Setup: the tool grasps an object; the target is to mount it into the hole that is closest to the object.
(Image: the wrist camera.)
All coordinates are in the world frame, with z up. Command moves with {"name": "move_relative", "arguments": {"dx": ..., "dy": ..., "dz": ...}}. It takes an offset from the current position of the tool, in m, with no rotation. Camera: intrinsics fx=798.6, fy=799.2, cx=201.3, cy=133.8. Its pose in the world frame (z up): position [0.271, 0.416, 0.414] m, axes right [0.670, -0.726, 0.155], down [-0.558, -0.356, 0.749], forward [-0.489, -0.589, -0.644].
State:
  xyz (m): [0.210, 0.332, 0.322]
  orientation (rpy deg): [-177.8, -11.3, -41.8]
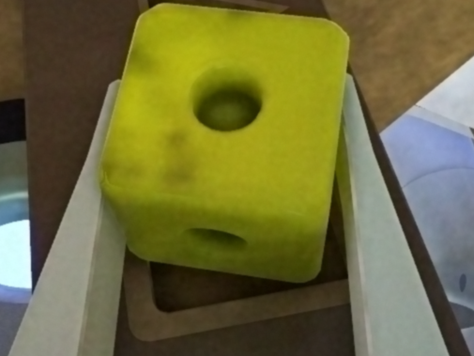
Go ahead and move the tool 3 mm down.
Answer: {"name": "move_relative", "arguments": {"dx": 0.000, "dy": 0.000, "dz": -0.003}}
